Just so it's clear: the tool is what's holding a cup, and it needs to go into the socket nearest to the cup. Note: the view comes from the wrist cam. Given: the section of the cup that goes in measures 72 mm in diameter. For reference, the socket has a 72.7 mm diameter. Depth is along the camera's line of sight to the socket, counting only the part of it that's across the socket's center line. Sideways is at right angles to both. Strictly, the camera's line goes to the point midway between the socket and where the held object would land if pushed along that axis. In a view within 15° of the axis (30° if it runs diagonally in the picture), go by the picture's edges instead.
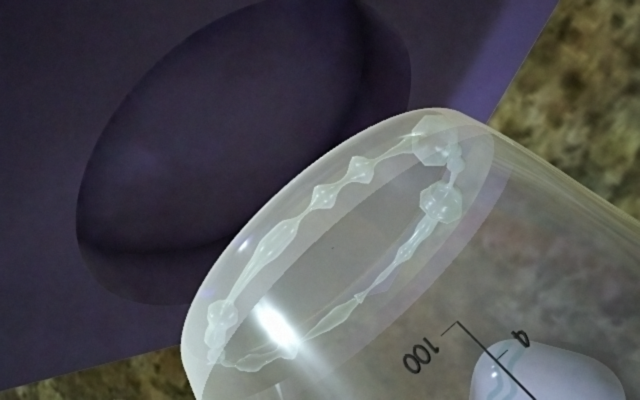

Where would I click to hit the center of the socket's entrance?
(261, 168)
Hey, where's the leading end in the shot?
(327, 240)
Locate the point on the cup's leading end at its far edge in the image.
(359, 277)
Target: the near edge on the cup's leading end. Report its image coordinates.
(277, 181)
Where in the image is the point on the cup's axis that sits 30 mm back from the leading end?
(439, 364)
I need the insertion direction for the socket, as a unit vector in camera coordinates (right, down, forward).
[-0.57, -0.63, 0.53]
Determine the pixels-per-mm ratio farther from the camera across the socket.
3.1
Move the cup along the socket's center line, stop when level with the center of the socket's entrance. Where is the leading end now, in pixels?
(272, 177)
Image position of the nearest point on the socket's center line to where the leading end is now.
(316, 231)
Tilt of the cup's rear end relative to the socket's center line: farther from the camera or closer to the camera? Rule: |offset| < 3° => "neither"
Farther
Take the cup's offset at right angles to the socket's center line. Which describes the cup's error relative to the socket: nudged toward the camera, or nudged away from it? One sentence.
It's nudged away from the camera.
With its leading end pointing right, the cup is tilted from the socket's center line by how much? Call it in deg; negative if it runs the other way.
-1
